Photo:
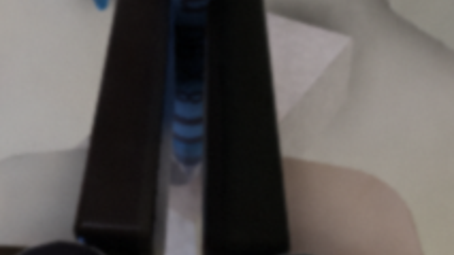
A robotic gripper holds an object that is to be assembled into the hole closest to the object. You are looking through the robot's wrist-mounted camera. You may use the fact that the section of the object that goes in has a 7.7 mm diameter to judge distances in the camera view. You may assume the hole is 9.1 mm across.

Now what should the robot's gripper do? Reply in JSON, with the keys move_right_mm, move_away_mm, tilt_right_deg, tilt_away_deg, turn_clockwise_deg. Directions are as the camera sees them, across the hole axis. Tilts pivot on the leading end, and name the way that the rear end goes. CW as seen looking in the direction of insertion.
{"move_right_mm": -2.2, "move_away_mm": 0.6, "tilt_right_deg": -2, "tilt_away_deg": 19, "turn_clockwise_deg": 0}
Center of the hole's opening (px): (178, 168)
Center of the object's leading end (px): (189, 169)
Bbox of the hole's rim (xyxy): [155, 152, 200, 186]
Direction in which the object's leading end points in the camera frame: [0.03, 0.62, 0.78]
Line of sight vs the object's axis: 25°
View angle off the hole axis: 45°
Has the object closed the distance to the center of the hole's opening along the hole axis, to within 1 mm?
Yes
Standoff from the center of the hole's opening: 0.2 mm
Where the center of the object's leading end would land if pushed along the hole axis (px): (189, 170)
